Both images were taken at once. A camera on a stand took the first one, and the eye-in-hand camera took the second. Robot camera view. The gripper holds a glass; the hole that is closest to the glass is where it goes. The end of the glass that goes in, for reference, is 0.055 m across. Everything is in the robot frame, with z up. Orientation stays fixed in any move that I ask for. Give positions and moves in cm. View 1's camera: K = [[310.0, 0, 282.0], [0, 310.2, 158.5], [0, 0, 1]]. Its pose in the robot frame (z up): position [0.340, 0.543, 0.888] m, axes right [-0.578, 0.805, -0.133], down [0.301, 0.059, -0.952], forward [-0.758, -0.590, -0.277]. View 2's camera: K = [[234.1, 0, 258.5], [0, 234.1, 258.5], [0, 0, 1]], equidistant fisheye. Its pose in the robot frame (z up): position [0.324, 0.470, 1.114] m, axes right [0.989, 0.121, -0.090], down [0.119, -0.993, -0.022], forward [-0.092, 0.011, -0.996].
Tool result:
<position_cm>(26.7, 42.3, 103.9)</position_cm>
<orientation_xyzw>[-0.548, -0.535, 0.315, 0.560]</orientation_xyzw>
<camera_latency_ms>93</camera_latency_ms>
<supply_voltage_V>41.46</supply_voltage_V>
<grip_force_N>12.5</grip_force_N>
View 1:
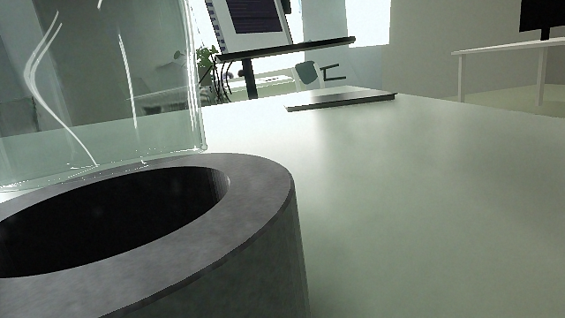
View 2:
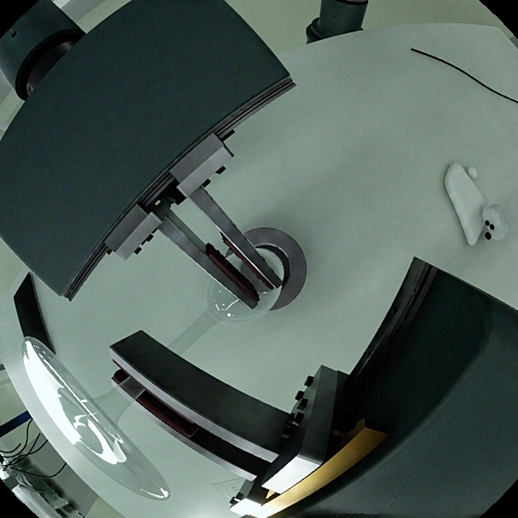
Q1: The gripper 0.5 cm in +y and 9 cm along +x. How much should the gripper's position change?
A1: (9.0, 0.5, 0.0)
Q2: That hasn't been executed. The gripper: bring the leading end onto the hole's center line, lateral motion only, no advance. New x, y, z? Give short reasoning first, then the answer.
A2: Now at (26.7, 42.3, 103.9)
Move by (0.3, 0.2, 0.0)
x: 26.7 + 0.3 = 27.0
y: 42.3 + 0.2 = 42.5
z: 103.9 + 0.0 = 103.9
=> (27.0, 42.5, 103.9)
